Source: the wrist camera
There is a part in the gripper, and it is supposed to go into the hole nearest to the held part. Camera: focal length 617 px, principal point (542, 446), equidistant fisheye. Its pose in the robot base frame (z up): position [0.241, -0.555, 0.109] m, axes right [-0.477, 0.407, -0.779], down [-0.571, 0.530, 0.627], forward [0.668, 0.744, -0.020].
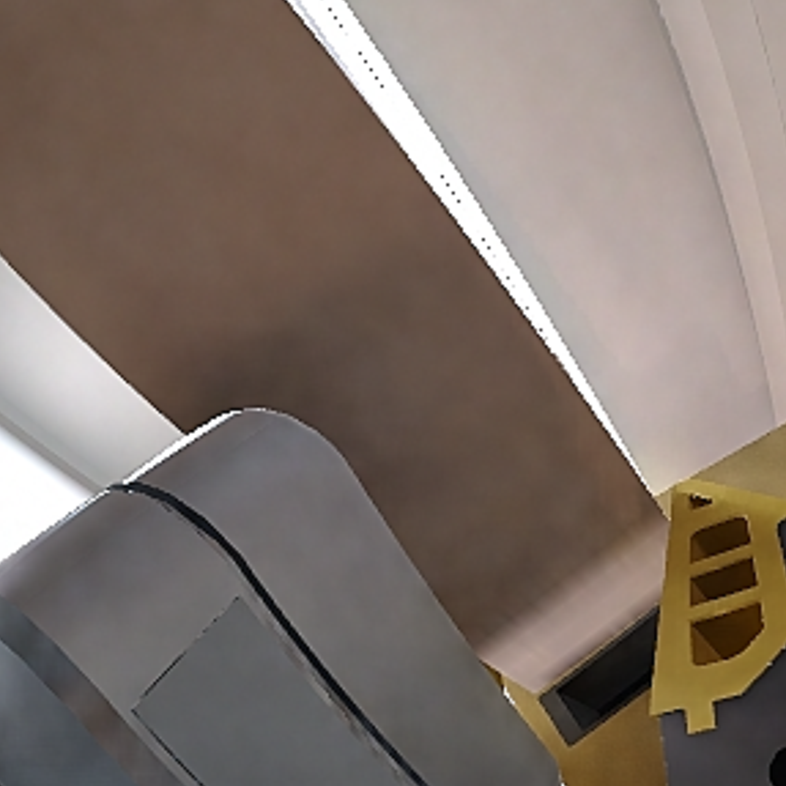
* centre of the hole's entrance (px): (644, 652)
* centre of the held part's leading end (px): (606, 616)
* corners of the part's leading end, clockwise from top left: (516, 656), (674, 535), (702, 568), (534, 695)
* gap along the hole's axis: 18 mm
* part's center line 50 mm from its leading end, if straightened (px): (512, 527)
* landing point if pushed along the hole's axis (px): (628, 636)
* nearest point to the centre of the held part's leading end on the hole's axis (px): (624, 633)

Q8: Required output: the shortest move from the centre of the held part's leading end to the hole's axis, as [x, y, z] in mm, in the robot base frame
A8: [-6.5, 0.0, -1.0]

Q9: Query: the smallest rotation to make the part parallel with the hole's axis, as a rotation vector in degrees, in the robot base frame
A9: [1, 0, -11]

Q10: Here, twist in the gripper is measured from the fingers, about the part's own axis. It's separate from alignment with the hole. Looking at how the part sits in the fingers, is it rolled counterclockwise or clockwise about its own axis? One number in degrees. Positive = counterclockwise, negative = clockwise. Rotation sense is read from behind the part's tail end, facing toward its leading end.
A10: 26

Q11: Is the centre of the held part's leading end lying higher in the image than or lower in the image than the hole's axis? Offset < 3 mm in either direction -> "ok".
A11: higher

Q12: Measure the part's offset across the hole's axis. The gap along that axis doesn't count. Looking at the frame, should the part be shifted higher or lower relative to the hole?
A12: Lower

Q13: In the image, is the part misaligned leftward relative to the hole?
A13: Yes

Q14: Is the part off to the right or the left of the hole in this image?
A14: The left

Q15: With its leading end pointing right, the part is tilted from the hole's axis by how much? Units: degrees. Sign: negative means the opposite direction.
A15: 7

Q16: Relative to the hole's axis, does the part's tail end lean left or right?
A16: left

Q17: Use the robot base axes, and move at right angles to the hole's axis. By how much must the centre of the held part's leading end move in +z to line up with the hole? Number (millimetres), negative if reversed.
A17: -1

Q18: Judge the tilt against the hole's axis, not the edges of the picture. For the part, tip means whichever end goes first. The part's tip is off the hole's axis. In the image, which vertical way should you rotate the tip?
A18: Up

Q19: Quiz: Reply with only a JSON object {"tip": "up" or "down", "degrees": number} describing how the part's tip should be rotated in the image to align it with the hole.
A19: {"tip": "up", "degrees": 9}
